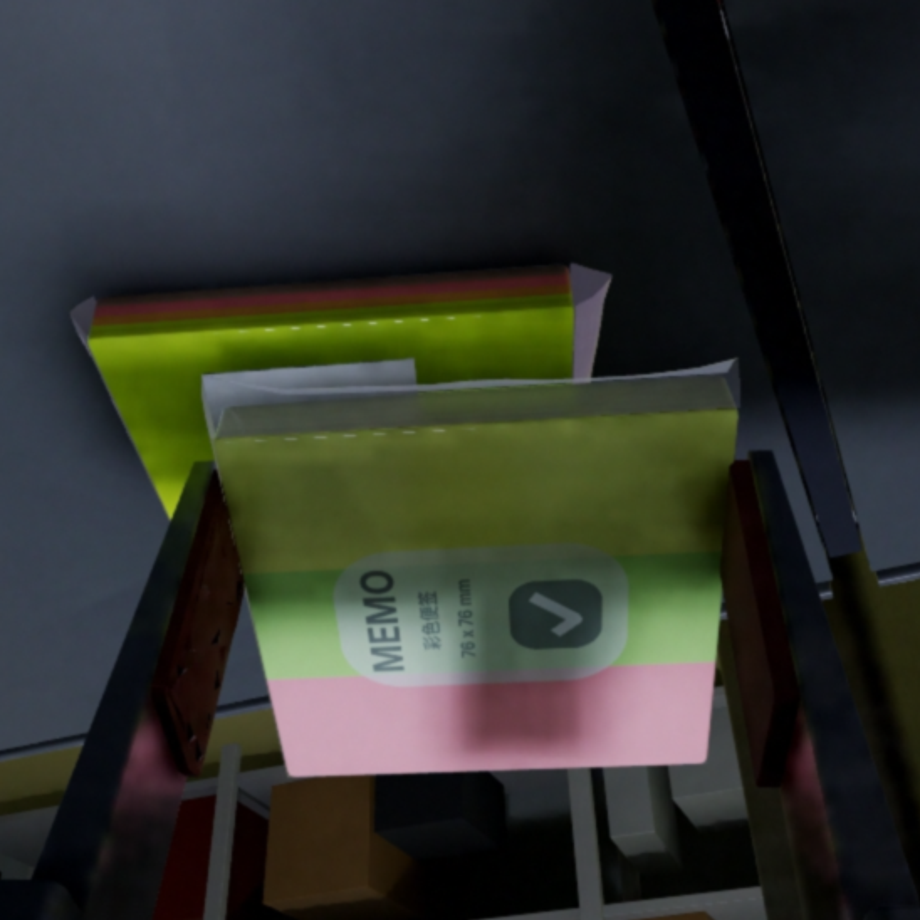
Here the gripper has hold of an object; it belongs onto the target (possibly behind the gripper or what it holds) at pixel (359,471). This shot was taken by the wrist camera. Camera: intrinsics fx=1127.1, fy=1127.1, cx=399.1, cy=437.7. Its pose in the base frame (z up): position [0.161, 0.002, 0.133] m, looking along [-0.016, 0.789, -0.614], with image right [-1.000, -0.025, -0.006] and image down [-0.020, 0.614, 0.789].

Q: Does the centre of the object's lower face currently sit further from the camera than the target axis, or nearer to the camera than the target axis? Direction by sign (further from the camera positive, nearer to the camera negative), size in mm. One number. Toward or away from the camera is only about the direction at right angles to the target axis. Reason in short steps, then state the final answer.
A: Leading end at (478, 577), target at (359, 471)
Gap along the axis ≈ 21.1 mm
Pushed straight on, it lands at (473, 479)
Its miss has a component of 8.3 px further from the camera
Scale that way ≈ 3.2 px/mm
Offset = 8.3 / 3.2 = 2.6 mm
So: 2.6
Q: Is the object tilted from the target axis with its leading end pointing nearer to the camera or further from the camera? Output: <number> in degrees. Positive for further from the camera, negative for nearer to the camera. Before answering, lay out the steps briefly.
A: If it were straight, the object would be seen about 59° from end-on
It's seen about 42° from end-on
Its tail end leans 59 - 42 = 17° nearer to the camera, so its leading end points further from the camera
So: 17
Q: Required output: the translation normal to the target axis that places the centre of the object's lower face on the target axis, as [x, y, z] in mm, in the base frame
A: [21.2, -1.8, 0.0]
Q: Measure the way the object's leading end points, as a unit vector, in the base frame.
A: [-0.04, 0.30, -0.95]
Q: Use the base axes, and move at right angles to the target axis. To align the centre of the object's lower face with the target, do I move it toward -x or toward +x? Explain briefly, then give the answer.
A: Move to the right ≈ -21.1 mm, along [-1.00, -0.04, 0.00]
Move further from the camera ≈ -2.6 mm, along [-0.04, 1.00, 0.00]
x: -21.1 × -1.0 + -2.6 × -0.04 = 21.2 mm
So: +x
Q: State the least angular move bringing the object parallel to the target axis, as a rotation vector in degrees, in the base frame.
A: [-18, -2, 0]
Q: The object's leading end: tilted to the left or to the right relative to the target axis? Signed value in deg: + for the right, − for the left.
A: 1
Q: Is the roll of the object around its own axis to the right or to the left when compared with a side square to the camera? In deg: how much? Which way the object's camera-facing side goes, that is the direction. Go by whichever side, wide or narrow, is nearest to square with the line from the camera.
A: Left, 2 degrees
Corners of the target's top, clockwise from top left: (77, 339), (583, 305), (574, 571), (198, 589)
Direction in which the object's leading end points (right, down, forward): [0.03, -0.57, 0.82]
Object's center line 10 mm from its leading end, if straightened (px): (480, 629)
